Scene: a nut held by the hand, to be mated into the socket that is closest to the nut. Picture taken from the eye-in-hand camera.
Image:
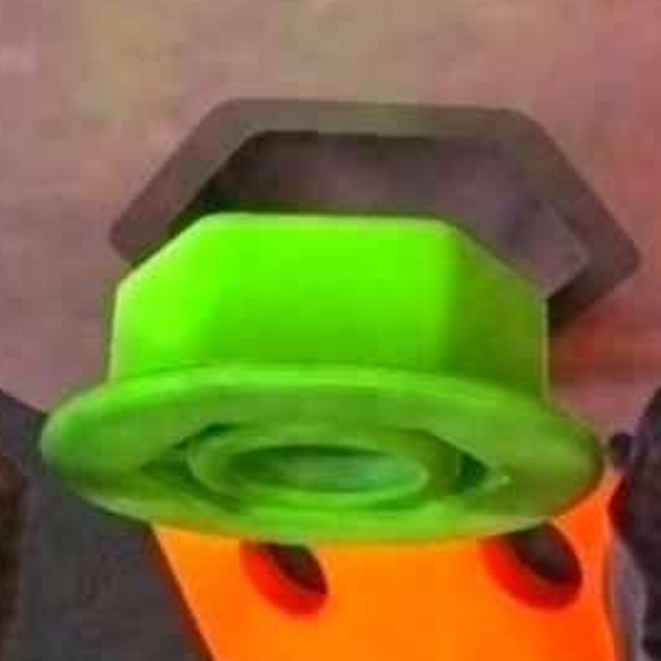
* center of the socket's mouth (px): (375, 250)
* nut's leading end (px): (332, 291)
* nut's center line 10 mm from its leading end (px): (325, 440)
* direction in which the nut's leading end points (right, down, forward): [0.02, -0.95, 0.32]
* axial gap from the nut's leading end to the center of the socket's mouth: 4.4 mm
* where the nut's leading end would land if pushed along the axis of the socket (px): (336, 233)
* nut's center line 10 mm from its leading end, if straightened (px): (322, 428)
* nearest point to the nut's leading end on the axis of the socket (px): (371, 308)

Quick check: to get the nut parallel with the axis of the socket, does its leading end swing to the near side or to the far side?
far side

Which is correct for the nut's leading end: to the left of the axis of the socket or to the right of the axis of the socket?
left

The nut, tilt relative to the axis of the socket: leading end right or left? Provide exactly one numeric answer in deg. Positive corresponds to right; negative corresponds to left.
-1.3

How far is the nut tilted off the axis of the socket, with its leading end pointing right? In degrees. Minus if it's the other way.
-1.3

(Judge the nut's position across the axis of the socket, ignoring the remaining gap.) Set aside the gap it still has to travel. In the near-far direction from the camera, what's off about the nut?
It's too near the camera.

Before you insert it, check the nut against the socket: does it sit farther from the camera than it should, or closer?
Closer
